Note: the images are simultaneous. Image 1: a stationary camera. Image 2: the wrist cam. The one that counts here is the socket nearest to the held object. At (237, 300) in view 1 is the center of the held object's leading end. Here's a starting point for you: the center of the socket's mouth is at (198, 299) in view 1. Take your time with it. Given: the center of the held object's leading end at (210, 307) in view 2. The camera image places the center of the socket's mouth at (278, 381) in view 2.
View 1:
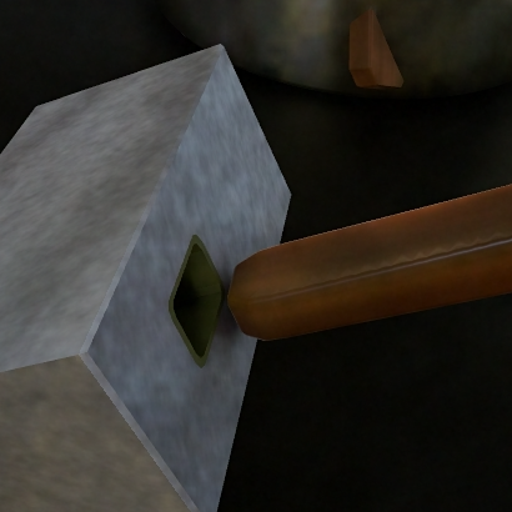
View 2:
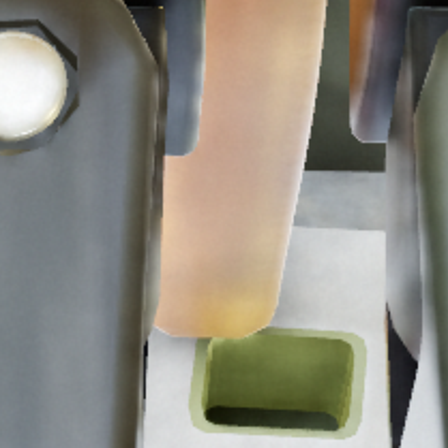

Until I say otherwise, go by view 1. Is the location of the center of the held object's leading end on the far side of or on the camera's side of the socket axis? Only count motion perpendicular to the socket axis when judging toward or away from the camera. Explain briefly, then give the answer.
View 1: leading end at (237, 300), socket at (198, 299)
View 2: leading end at (210, 307), socket at (278, 381)
Let g be the gap along the axis, d the offset away from view 1's camera, and s the offset downward in view 1
s ≈ 1.2 mm
In view 1 it looks 4.5 mm out along the axis: 0.91 g + 0.42 d = 4.5
In view 2 it looks -6.8 mm across the axis (right is positive): -0.88 d + 0.47 s = -6.8
Solving: g = 1.1 mm, d = 8.4 mm
Answer: far side
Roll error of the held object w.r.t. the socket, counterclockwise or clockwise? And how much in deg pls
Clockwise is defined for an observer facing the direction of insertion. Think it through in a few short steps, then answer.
Across its leading end, its midline runs from (226, 281) to (246, 318)
Matched to the socket, that would run from (227, 281) to (246, 318)
So it's rolled about 2° counterclockwise
Answer: 2 degrees counterclockwise
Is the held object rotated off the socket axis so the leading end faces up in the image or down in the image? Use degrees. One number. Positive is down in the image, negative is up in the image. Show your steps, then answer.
Leading end at (237, 300)
20 mm back along its center line: (393, 265)
If it were straight, that would be at (393, 264)
The difference has a component of 1.9 px down in the image
At about 8.65 px/mm, that's 1.9 / 8.65 = 0.2 mm
Its tail end leans asin(0.2 / 20) = 1° that way, so its leading end points up in the image
Answer: -1
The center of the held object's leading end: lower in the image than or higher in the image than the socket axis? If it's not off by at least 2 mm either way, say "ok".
ok
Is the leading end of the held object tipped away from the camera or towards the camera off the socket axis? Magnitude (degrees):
0 degrees
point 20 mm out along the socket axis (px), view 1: (364, 259)
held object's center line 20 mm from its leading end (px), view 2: (218, 213)
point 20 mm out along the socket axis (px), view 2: (291, 295)
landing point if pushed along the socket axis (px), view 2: (209, 311)
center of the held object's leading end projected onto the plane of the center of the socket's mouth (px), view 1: (229, 302)
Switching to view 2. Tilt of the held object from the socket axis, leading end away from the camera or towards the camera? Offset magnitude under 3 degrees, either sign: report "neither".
neither
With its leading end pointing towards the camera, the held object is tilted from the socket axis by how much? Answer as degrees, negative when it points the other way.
+1
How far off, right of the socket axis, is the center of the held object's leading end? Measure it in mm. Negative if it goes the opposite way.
-6.6
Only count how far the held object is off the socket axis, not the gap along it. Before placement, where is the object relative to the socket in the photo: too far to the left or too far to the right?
It's too far to the left.
